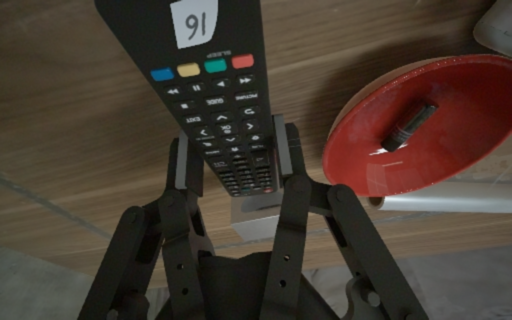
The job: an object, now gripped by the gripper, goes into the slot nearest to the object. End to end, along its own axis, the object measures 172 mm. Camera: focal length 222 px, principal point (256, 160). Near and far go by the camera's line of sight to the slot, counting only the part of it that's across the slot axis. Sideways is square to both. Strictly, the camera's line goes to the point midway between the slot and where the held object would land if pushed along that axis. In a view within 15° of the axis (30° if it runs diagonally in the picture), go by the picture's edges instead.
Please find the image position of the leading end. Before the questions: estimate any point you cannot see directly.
(254, 189)

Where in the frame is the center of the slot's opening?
(262, 200)

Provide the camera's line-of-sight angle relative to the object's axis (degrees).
24 deg

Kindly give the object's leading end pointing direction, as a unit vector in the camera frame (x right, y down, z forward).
[0.13, 0.50, 0.86]

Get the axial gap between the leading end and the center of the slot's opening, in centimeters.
2.17 cm

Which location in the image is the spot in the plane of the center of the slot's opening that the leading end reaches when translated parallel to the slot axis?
(260, 201)

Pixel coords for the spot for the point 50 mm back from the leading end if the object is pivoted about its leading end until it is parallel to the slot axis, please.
(234, 154)

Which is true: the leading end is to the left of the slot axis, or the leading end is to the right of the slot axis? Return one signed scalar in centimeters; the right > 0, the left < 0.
-0.19

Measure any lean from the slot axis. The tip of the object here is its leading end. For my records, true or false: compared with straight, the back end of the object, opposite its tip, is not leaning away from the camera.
True
